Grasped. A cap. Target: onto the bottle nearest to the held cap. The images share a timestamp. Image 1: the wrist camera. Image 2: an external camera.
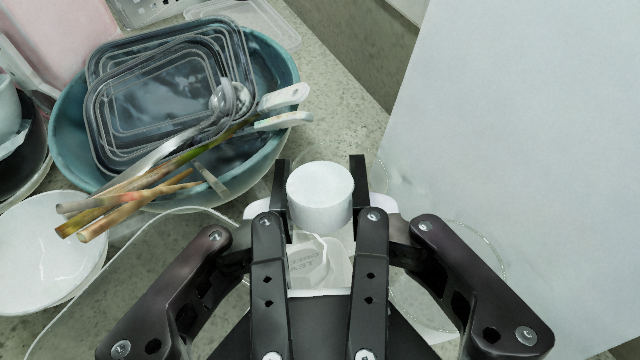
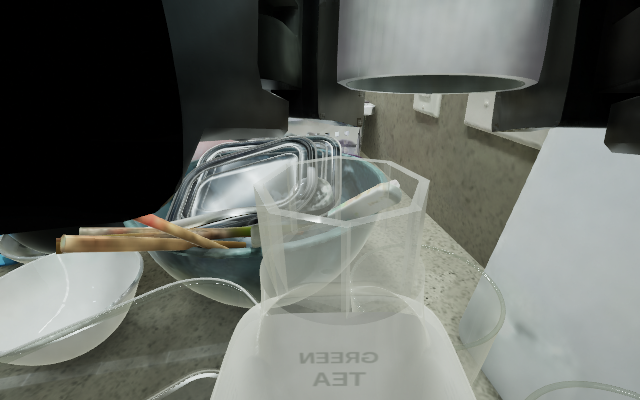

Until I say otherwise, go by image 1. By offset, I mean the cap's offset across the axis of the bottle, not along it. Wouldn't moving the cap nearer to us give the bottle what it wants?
Yes
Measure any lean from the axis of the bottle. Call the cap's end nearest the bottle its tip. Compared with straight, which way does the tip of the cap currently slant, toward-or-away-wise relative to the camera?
Toward the camera
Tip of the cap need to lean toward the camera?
No
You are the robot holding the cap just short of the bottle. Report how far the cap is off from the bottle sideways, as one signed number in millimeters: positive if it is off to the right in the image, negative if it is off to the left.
+12.5 mm
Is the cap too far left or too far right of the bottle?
right
